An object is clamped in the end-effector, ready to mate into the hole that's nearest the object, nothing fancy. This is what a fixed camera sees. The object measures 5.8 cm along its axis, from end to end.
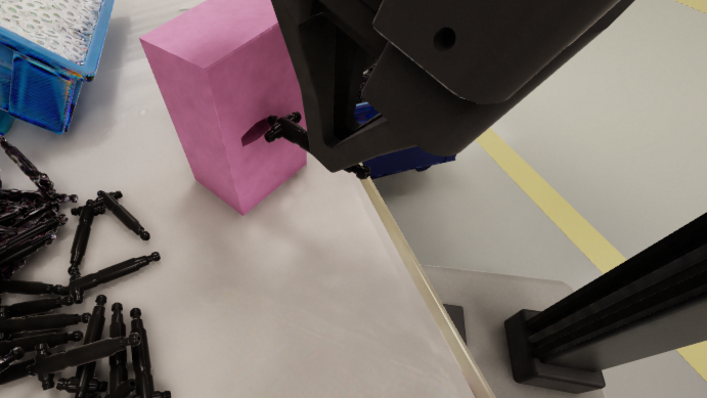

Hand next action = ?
Move the object 7.4 mm down in the image and 1.7 mm toward the camera. Then push it straight in.
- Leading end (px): (270, 119)
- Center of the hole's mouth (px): (257, 130)
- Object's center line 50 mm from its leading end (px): (352, 166)
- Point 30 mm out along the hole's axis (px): (302, 155)
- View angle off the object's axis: 53°
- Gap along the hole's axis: 3.0 mm
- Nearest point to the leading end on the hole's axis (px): (261, 133)
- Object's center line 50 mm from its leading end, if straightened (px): (353, 162)
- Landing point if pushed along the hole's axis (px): (266, 117)
